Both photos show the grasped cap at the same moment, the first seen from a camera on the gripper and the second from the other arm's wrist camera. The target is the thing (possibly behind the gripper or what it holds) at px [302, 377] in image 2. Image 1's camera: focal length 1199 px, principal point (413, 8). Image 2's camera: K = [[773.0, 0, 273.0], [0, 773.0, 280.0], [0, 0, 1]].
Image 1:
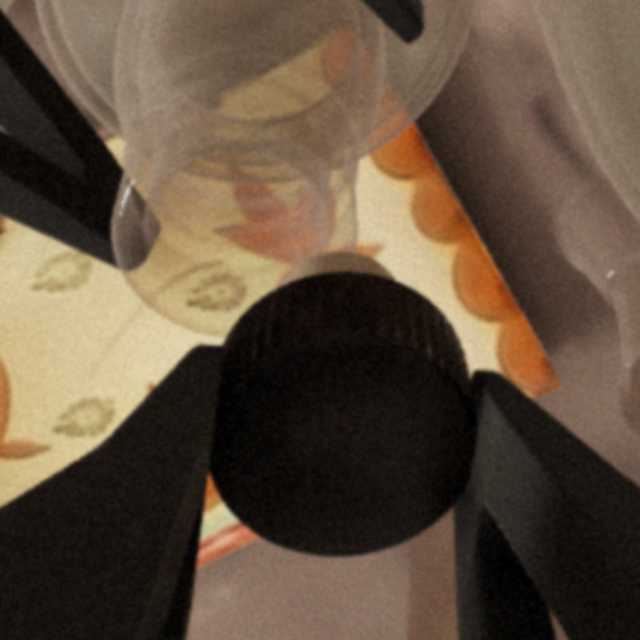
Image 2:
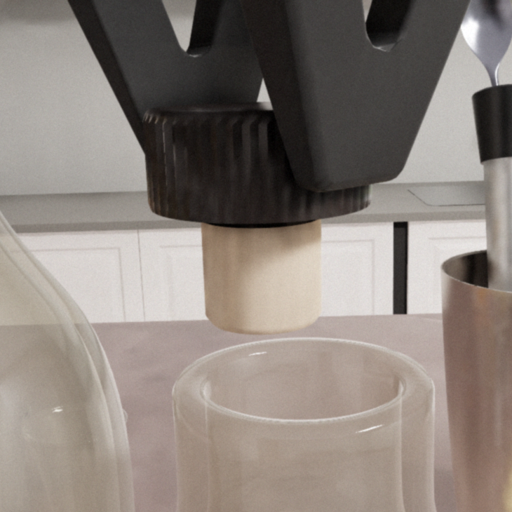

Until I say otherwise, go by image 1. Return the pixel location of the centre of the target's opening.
(235, 237)
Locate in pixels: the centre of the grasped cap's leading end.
(339, 301)
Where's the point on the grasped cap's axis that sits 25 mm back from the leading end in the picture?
(343, 438)
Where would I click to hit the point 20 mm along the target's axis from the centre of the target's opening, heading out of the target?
(226, 335)
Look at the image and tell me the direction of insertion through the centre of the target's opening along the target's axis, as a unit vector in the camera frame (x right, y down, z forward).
[-0.09, -0.35, 0.93]
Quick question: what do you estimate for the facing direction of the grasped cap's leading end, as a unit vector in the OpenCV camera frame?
[-0.08, -0.34, 0.94]
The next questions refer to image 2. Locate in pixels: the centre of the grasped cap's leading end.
(263, 317)
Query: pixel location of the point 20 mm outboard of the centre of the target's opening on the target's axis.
(298, 205)
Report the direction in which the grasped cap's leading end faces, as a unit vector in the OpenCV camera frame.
[0.02, 0.97, 0.26]
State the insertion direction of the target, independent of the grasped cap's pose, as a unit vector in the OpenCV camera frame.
[0.03, 0.97, 0.24]
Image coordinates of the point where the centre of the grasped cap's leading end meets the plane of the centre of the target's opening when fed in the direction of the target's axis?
(264, 340)
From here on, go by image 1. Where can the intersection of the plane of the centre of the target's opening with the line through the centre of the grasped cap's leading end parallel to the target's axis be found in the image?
(338, 286)
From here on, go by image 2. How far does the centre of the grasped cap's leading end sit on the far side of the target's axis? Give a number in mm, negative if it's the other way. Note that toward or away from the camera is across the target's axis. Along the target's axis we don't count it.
+13.9
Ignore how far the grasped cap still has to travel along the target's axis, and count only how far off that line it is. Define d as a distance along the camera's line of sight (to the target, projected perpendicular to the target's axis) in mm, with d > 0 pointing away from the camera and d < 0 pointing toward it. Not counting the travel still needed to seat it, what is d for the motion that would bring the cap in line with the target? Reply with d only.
-13.9
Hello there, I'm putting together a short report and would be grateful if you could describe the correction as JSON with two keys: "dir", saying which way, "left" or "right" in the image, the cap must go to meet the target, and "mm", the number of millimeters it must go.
{"dir": "right", "mm": 4.5}
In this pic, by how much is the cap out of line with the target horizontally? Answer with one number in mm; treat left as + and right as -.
+4.5 mm
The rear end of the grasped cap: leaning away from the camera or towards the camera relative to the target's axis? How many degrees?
towards, 1°
